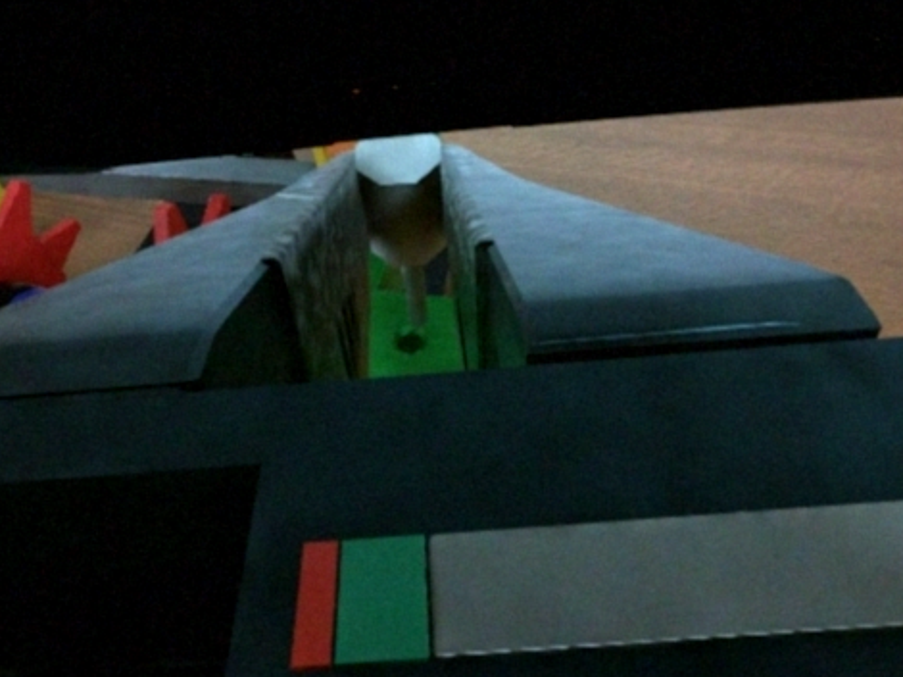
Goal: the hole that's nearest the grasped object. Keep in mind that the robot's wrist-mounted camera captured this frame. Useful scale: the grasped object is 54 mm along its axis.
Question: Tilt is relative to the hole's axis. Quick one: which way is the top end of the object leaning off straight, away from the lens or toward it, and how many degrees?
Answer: Toward the lens, 6°
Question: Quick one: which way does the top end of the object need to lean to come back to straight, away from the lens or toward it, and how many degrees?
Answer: Away from the lens, 6°
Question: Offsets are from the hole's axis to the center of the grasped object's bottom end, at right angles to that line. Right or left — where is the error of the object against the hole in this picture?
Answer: Right
